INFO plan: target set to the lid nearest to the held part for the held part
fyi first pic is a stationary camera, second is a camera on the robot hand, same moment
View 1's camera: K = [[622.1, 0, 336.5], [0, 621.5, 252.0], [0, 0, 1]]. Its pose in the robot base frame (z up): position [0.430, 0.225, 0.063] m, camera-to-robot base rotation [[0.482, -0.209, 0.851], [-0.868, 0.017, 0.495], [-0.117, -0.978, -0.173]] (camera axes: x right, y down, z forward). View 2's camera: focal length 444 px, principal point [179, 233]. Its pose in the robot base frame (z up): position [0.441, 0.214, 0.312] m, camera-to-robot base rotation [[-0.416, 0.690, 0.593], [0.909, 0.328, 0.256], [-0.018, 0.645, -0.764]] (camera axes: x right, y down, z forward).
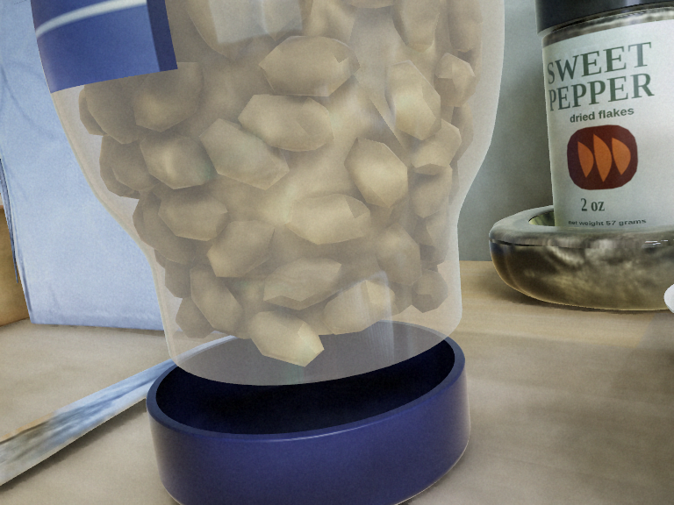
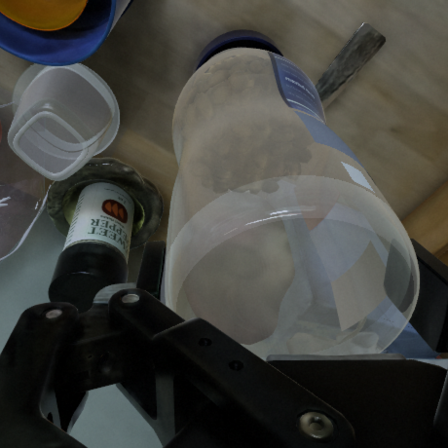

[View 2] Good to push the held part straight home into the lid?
Not yet. Swing the held part's tail end 3° farther from the camera, pivoting on its leading end. Shift the held part 3.2 mm right and 0.8 mm closer to the camera. Then slide it straight in.
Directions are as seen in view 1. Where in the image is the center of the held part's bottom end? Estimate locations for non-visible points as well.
[315, 321]
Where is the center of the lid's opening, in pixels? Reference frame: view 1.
[306, 365]
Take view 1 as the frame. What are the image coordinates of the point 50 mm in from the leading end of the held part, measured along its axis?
[282, 78]
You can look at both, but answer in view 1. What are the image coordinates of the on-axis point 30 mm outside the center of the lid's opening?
[288, 225]
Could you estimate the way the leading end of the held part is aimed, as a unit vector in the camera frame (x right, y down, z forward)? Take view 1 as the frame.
[0.12, 0.97, 0.22]
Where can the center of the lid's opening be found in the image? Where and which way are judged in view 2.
[240, 87]
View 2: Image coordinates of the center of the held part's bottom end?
[237, 95]
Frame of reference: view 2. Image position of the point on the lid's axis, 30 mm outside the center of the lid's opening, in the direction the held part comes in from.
[245, 106]
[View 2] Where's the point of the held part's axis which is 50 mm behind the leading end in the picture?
[245, 126]
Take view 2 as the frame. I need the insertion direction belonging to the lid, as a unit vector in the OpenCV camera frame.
[0.02, -0.65, 0.76]
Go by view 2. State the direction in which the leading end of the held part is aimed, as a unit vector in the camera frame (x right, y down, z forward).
[0.02, -0.61, 0.79]
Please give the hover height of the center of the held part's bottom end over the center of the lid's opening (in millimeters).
8.9 mm
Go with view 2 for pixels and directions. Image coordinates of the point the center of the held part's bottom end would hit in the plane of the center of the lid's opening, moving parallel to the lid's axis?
[236, 90]
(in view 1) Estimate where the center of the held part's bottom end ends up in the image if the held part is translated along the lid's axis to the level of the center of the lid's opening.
[320, 361]
